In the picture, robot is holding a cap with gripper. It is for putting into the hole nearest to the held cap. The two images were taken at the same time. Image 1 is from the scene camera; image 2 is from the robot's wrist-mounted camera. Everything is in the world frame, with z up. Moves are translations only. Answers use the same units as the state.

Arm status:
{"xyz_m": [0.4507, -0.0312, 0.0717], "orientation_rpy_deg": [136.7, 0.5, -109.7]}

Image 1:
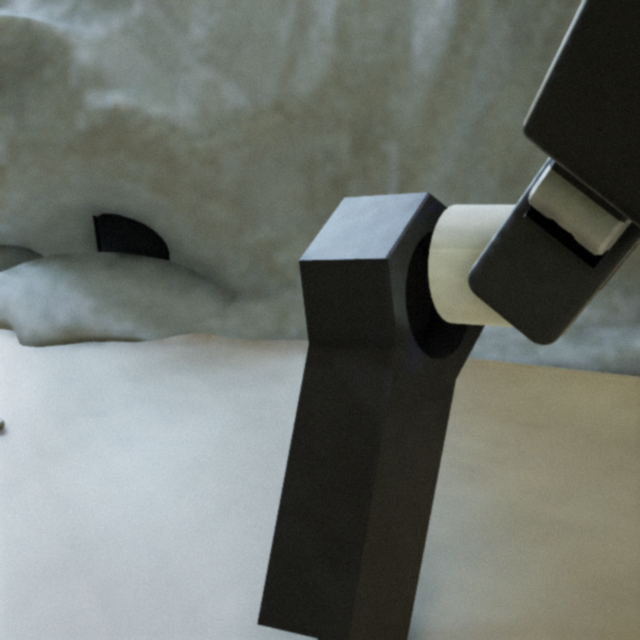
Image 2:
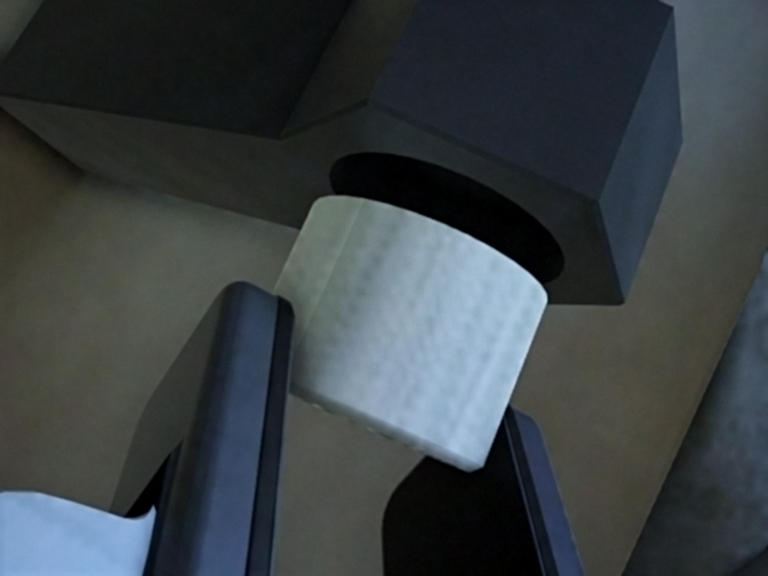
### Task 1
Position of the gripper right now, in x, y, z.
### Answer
[0.4507, -0.0312, 0.0717]
